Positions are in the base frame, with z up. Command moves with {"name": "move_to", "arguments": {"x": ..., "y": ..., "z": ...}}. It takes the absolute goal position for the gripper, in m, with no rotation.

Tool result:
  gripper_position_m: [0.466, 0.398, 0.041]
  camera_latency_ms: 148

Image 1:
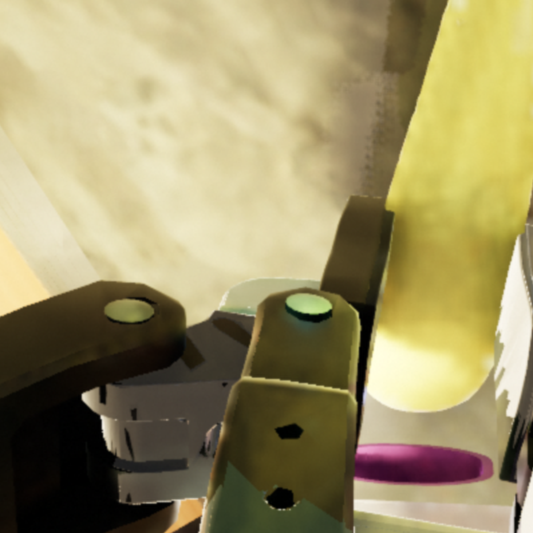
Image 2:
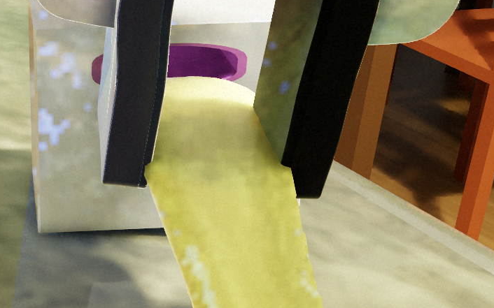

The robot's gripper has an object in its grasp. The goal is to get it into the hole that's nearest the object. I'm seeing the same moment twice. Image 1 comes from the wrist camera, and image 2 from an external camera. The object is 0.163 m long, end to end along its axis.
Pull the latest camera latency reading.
148 ms
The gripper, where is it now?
[0.466, 0.398, 0.041]
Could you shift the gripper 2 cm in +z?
{"name": "move_to", "arguments": {"x": 0.466, "y": 0.398, "z": 0.061}}
